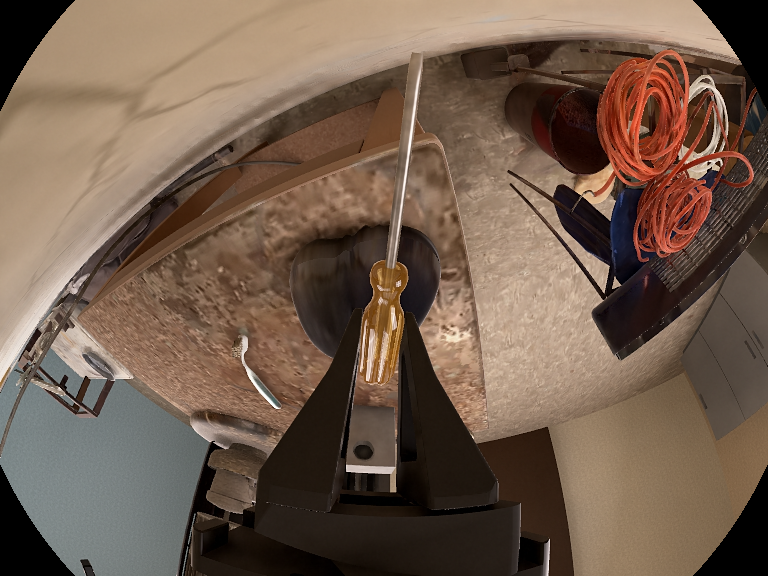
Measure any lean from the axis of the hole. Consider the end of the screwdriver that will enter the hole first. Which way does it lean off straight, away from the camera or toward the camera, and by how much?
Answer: Toward the camera, 4°
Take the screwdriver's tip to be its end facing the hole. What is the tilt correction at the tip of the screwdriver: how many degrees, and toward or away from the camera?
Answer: 4° away from the camera
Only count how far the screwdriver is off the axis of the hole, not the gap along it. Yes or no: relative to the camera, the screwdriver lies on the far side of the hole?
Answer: No
